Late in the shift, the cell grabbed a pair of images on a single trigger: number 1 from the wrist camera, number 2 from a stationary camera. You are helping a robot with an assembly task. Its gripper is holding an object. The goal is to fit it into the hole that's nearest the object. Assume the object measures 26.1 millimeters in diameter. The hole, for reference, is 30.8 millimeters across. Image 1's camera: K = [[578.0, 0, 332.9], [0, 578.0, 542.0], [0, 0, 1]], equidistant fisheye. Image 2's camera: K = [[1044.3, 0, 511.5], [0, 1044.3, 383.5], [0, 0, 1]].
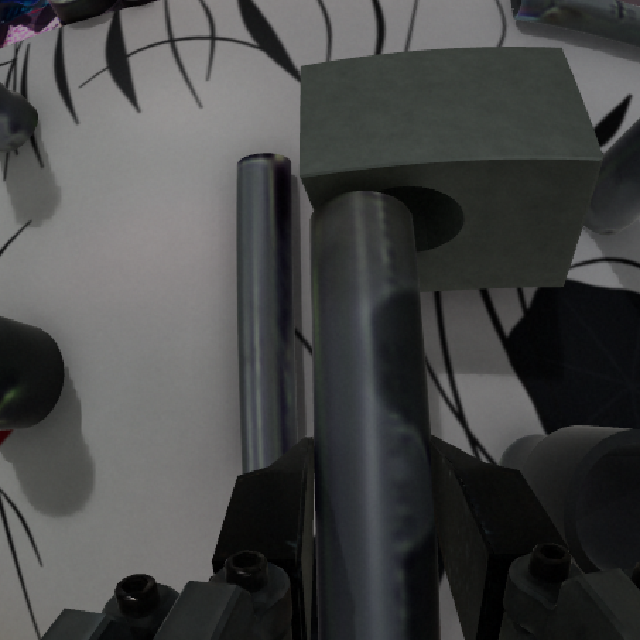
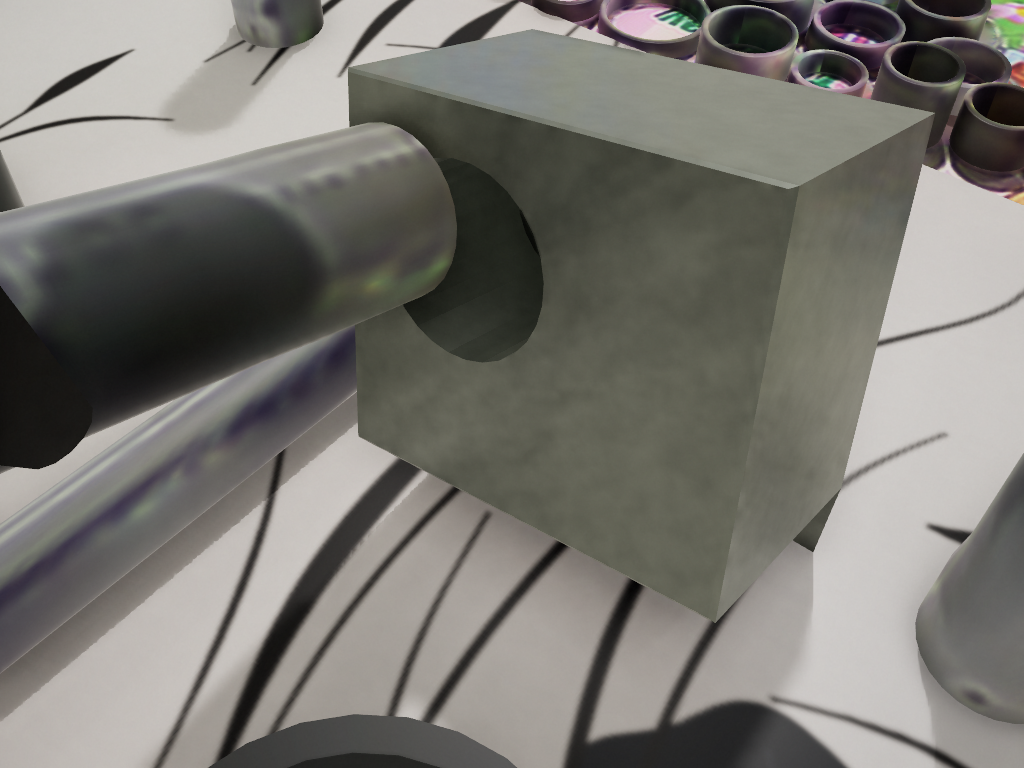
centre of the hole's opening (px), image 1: (406,222)
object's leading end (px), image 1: (361,222)
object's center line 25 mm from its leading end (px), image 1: (365,303)
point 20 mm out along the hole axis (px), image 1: (411,284)
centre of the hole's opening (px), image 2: (459,263)
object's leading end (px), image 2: (390,212)
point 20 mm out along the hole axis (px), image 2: (360,305)
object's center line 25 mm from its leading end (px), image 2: (257,256)
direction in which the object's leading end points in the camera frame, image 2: [0.61, -0.35, 0.71]
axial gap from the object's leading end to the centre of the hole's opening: 3 mm
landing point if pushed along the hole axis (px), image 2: (403,207)
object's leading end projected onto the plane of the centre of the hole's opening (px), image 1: (360,214)
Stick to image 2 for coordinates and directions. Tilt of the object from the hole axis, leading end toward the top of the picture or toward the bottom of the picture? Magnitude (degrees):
1° down
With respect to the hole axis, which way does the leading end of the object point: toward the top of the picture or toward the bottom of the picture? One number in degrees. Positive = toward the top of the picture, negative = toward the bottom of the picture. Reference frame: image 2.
-1
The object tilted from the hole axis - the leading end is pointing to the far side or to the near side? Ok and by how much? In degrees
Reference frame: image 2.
1° to the far side
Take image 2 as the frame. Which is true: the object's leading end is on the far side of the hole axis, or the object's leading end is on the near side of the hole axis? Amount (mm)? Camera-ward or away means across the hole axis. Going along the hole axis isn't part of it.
7 mm to the far side
